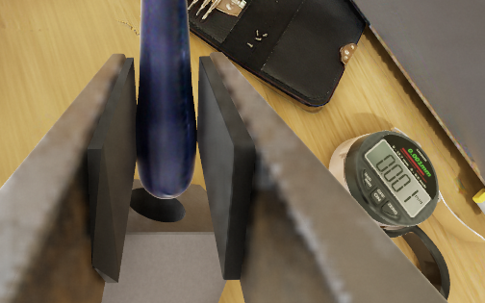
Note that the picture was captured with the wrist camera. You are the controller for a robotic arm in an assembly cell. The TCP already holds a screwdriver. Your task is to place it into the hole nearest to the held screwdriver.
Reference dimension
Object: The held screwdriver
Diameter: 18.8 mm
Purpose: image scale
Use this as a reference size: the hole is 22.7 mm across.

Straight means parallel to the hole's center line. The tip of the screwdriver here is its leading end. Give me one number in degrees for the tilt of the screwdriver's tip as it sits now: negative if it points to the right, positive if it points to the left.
-18°
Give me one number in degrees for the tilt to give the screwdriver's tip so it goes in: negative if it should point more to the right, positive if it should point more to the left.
+18°
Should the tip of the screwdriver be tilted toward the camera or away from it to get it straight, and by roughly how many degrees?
Toward the camera, 6°
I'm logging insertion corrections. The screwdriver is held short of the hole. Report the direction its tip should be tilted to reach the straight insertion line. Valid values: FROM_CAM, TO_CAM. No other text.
TO_CAM
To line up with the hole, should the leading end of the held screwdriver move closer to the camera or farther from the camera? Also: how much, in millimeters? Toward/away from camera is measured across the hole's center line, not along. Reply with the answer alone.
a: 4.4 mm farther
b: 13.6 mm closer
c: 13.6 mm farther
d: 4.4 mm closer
c
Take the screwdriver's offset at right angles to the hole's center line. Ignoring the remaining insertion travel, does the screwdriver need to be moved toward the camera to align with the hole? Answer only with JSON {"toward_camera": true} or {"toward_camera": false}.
{"toward_camera": false}
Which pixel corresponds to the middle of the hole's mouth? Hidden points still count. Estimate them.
x=156, y=203
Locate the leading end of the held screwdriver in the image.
x=166, y=192
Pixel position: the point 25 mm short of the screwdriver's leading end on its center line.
x=164, y=117
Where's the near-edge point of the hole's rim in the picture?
x=150, y=219
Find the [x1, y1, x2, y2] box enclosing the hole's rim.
[126, 187, 185, 222]
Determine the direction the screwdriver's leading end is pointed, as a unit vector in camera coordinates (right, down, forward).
[0.02, 0.96, 0.27]
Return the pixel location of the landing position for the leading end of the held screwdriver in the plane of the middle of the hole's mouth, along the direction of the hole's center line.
x=156, y=225
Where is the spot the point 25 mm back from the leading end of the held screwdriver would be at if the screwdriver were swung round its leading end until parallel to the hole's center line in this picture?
x=191, y=119
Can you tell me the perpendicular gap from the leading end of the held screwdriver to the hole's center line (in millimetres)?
13.8
